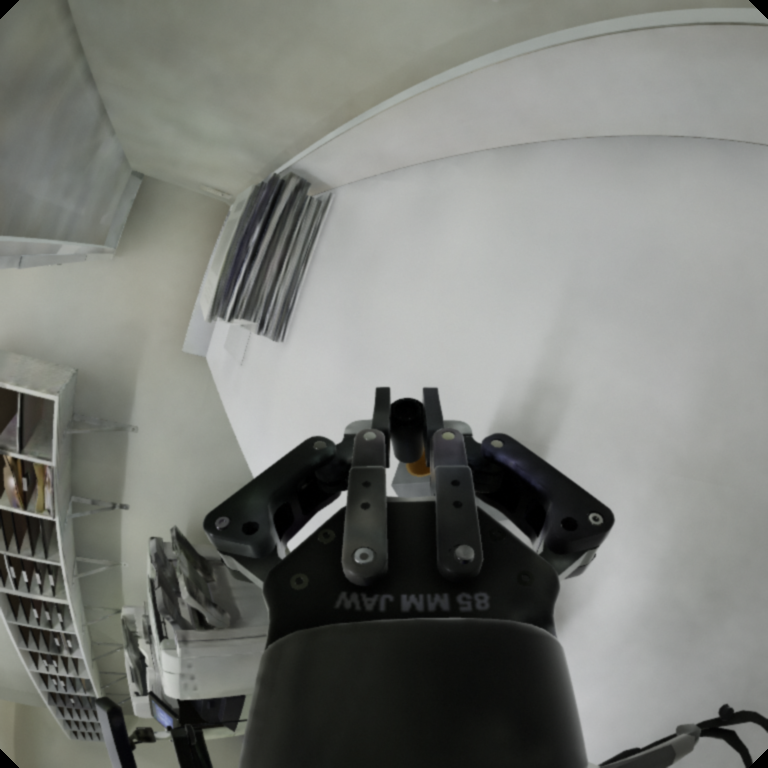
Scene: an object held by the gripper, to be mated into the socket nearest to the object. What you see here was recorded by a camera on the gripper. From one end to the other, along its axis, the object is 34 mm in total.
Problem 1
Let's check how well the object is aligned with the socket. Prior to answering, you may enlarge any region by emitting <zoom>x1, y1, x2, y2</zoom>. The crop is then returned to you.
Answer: <zoom>340, 390, 490, 540</zoom>
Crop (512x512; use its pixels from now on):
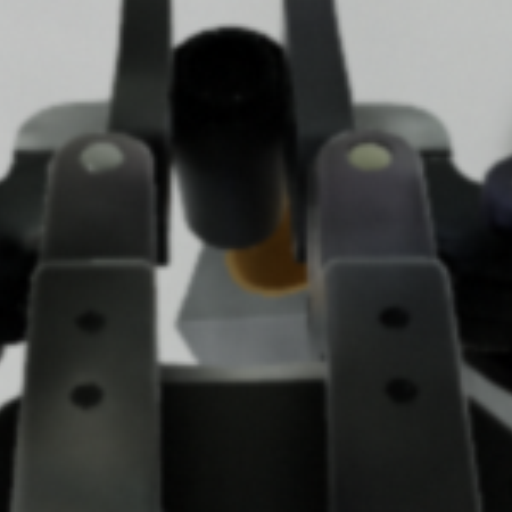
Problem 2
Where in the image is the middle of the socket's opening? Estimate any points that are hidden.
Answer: [293, 239]
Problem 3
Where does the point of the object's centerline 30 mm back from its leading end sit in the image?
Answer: [228, 83]
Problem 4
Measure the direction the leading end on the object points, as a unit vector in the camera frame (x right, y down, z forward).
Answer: [0.08, 0.73, 0.68]
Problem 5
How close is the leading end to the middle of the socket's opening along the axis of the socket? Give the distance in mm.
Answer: 16.8 mm
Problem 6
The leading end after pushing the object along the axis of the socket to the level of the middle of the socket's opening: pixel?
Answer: [270, 277]
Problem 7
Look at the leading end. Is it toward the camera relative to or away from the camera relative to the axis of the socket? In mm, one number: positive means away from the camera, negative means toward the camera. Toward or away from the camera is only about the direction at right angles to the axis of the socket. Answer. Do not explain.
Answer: -6.0
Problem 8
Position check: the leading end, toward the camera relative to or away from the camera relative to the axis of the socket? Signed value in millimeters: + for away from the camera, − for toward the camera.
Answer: -6.0
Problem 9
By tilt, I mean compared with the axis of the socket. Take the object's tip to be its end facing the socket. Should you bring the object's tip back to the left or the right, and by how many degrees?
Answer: The right, 14.9°
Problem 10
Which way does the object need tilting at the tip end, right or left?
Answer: Right
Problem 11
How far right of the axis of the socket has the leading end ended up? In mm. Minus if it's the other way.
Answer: -6.3
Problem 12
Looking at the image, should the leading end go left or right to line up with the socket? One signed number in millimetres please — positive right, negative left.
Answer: +6.3
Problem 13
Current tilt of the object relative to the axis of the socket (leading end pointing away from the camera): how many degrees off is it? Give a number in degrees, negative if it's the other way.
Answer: +17.8
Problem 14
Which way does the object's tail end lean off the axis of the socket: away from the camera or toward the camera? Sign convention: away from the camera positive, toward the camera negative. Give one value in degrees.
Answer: -17.8
